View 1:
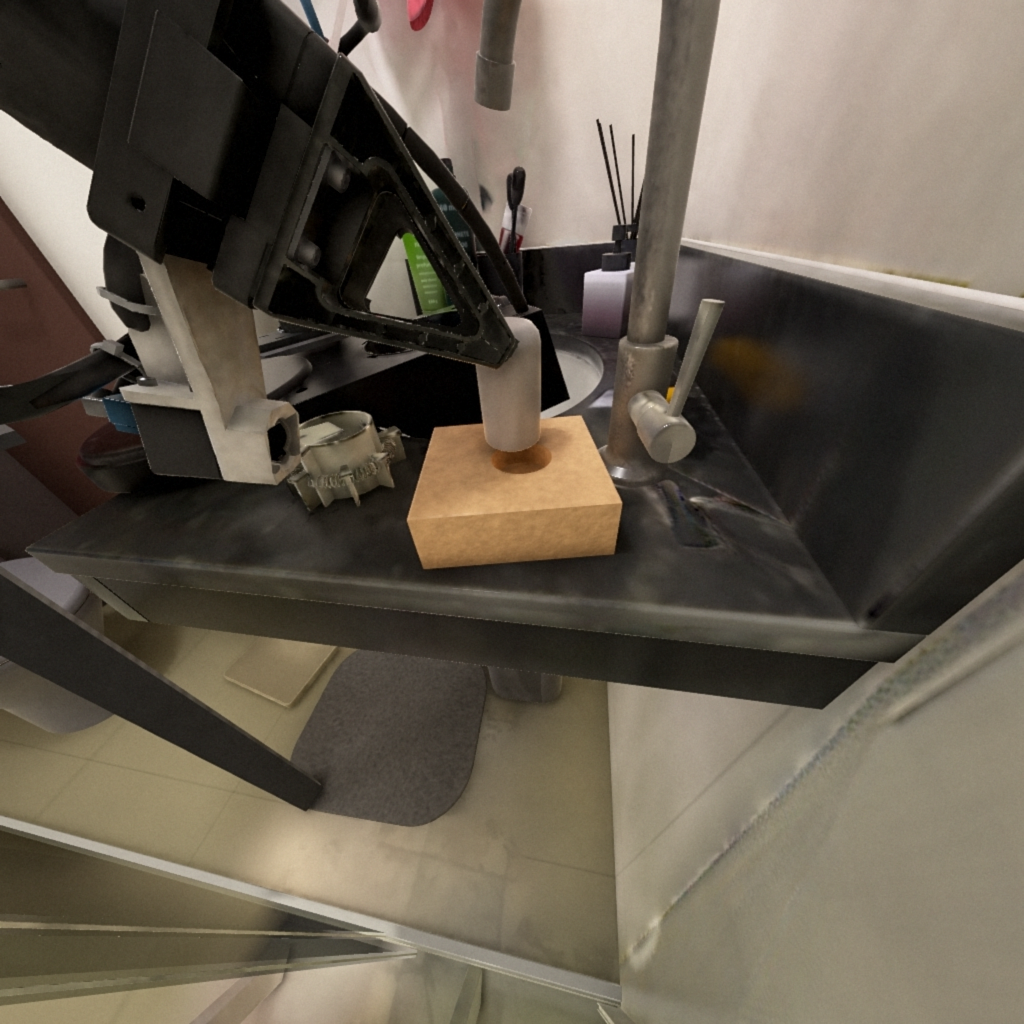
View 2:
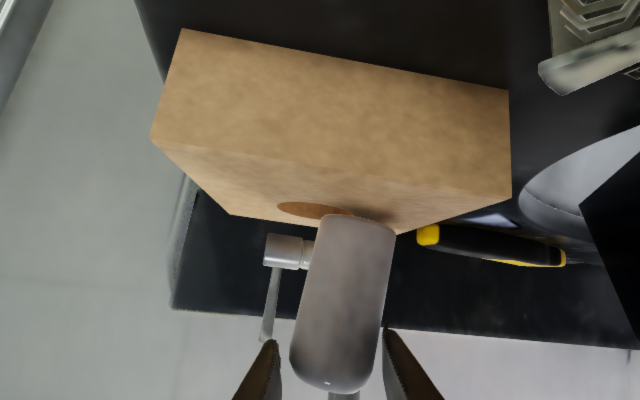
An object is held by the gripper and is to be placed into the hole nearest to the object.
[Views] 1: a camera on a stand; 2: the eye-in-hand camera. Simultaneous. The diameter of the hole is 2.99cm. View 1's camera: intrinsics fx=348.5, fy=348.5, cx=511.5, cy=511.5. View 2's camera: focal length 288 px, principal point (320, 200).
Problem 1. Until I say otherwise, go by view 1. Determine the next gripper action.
Tilt the object's tail end 6° further from the camera, pivoting on its leading end. Move the object 3.6 mm to the right and 16.7 mm nearer to the camera. Then slide it straight in.
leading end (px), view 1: (512, 436)
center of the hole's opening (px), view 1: (521, 457)
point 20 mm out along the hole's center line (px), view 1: (518, 418)
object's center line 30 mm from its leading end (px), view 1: (509, 381)
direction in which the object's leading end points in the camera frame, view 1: [0.06, 0.70, 0.71]
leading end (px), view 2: (358, 224)
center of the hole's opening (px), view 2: (314, 212)
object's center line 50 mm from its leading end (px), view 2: (328, 366)
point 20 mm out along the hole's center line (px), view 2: (307, 264)
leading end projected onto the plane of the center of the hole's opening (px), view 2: (359, 217)
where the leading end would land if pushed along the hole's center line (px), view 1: (513, 441)

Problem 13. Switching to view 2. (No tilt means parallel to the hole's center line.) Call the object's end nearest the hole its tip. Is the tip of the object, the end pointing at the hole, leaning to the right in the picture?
Yes
